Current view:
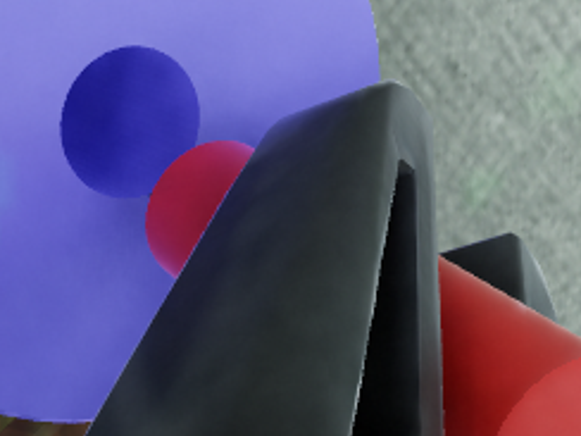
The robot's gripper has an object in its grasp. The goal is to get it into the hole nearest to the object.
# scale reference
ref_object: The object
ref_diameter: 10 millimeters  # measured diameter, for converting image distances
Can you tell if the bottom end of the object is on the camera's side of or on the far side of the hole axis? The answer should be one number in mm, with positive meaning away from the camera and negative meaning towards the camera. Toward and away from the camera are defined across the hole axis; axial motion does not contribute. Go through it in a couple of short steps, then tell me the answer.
Leading end at [212, 211], hole at [132, 123]
Gap along the axis ≈ 8.7 mm
Pushed straight in, it lands at [151, 184]
Its miss has a component of 40.3 px away from the camera
Scale that way ≈ 12.37 px/mm
Offset = 40.3 / 12.37 = 3.3 mm
Final answer: 3.3
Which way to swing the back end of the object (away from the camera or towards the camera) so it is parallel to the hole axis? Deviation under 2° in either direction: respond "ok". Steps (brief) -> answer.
If it were straight, the object would be seen about 34° from end-on
It's seen about 34° from end-on
Its back end leans 34 - 34 = 0°
Final answer: ok
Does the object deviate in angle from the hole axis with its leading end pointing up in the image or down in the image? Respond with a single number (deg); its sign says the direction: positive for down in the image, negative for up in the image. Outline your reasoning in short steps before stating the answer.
Leading end at [212, 211]
30 mm back along its center line: [498, 408]
If it were straight, that would be at [527, 349]
The difference has a component of 65.4 px down in the image
At about 20.64 px/mm, that's 65.4 / 20.64 = 3.2 mm
Its back end leans asin(3.2 / 30) = 6° that way, so its leading end points up in the image
Final answer: -6
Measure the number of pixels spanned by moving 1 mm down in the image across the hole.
14.3
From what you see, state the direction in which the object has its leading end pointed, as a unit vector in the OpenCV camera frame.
[-0.54, -0.32, 0.78]
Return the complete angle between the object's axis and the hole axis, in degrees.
6°
